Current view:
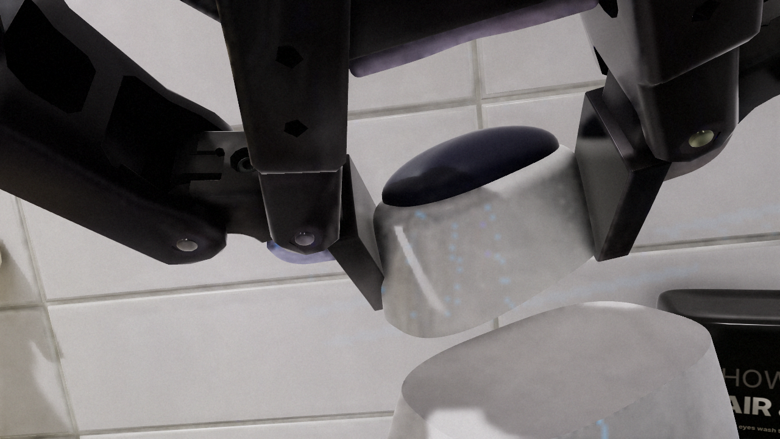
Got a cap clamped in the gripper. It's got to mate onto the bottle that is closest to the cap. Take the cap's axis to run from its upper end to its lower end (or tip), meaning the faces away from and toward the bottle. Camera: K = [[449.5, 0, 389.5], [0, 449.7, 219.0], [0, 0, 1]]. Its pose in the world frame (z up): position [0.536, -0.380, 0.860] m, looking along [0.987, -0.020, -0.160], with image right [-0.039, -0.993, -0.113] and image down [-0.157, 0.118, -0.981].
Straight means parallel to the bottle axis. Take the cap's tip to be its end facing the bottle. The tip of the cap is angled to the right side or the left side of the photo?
It is angled to the right side.

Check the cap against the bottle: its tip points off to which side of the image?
Right

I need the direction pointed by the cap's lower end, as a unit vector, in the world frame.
[0.11, -0.16, -0.98]

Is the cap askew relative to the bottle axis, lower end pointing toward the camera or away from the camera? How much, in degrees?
Away, 9 degrees

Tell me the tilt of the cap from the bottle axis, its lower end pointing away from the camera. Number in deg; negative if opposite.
9

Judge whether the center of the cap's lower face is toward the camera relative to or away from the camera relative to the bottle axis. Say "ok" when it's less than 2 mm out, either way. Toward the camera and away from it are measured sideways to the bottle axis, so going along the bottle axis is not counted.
Away

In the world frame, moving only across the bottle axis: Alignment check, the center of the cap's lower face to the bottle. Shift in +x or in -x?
-x

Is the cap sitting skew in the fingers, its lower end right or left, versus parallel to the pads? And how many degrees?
0 degrees

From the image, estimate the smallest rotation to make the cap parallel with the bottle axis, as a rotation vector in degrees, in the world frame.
[9, 6, 0]
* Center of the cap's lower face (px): (495, 272)
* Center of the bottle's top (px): (561, 354)
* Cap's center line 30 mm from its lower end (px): (469, 155)
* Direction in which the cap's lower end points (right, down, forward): [0.26, 0.93, 0.27]
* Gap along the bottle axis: 6.7 mm
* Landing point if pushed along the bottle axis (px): (497, 298)
